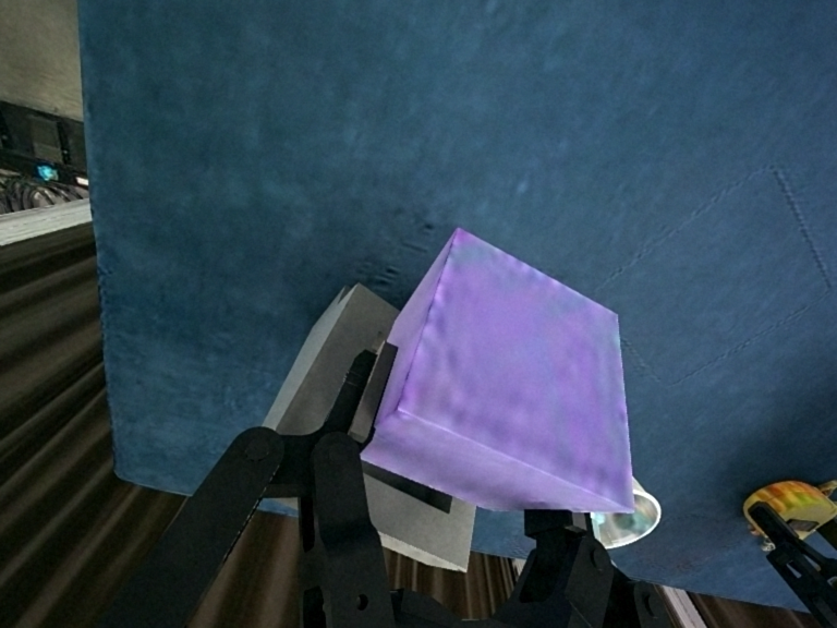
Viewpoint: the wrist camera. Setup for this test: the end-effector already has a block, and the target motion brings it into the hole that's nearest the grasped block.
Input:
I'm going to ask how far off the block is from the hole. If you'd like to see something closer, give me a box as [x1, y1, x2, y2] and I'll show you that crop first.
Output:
[270, 218, 680, 628]
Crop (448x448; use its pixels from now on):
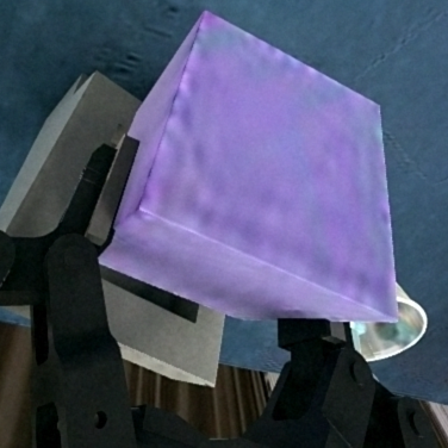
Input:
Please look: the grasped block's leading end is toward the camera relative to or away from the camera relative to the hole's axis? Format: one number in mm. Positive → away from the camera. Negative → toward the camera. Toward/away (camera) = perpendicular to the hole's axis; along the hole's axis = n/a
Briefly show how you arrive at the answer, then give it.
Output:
Leading end at (183, 206), hole at (154, 217)
Gap along the axis ≈ 23.7 mm
Pushed straight in, it lands at (153, 217)
Its miss has a component of 1.2 px toward the camera
Scale that way ≈ 1.67 px/mm
Offset = 1.2 / 1.67 = 0.7 mm
Answer: -0.7
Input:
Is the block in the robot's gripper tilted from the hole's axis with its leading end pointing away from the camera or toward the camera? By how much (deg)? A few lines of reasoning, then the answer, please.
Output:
If it were straight, the block would be seen about 41° from end-on
It's seen about 28° from end-on
Its back end leans 41 - 28 = 13° toward the camera, so its leading end points away from the camera
Answer: 13° away
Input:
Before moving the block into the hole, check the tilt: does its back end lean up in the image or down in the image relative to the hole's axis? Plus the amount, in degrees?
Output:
5° up
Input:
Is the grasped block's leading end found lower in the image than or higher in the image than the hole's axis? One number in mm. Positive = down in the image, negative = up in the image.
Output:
-0.2
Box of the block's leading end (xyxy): [77, 111, 261, 320]
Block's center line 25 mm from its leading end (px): (209, 191)
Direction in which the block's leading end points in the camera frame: [-0.36, 0.47, 0.81]
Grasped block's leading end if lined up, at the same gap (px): (184, 207)
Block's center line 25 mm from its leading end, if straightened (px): (222, 193)
